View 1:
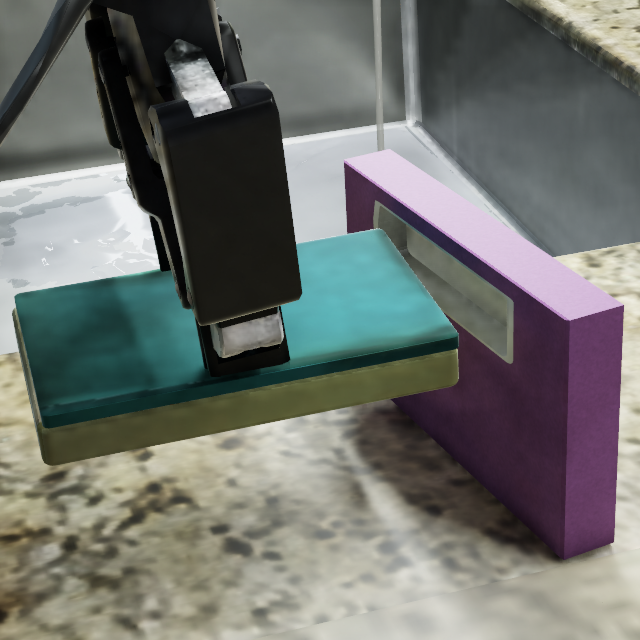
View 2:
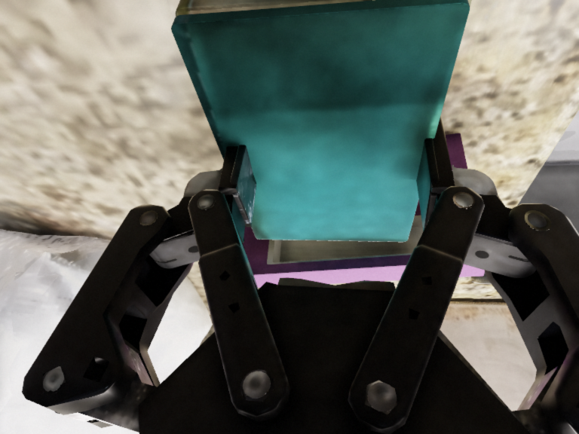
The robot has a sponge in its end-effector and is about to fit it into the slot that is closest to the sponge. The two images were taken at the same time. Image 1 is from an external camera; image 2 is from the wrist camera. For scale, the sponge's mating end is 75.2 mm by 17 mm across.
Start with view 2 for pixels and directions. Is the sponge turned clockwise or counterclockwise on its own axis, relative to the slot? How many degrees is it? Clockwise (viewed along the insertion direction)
Clockwise, 1°
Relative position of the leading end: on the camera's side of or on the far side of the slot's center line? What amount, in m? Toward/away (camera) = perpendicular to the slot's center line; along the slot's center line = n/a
Far side, 0.0049 m
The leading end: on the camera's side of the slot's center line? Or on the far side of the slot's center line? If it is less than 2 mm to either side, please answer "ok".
Far side
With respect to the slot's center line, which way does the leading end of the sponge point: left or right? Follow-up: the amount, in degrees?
Left, 10°
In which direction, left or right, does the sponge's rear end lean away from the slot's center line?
Right
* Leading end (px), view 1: (419, 301)
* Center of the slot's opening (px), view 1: (438, 277)
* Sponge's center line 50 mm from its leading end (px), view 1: (254, 332)
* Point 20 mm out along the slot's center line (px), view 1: (379, 292)
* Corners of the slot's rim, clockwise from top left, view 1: (377, 203), (507, 298), (507, 360), (379, 259)
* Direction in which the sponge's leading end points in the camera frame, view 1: [0.96, -0.18, 0.20]
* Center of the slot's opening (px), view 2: (345, 240)
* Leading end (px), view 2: (331, 226)
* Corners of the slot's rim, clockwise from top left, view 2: (275, 230), (423, 216), (427, 252), (272, 263)
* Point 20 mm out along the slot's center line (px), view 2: (337, 221)
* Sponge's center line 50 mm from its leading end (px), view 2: (326, 161)
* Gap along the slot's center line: 0.0096 m
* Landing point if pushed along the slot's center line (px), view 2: (335, 235)
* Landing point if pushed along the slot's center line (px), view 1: (447, 293)
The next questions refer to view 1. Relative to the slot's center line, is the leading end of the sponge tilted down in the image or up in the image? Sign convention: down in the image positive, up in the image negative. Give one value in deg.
4
